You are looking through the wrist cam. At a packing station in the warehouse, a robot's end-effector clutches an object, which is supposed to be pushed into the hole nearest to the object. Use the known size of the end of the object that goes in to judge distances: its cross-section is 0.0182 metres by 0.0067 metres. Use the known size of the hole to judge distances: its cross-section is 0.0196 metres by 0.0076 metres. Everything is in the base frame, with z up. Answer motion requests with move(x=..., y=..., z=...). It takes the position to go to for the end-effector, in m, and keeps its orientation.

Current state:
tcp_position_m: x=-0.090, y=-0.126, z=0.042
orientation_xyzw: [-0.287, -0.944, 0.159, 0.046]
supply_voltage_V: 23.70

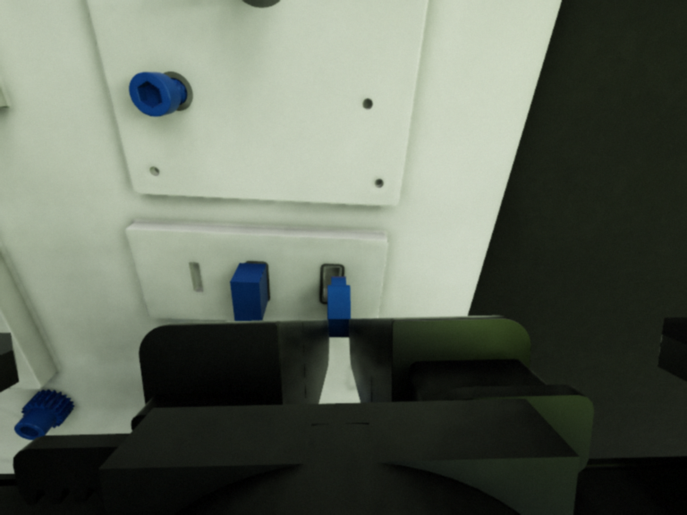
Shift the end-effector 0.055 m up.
move(x=-0.090, y=-0.126, z=0.097)
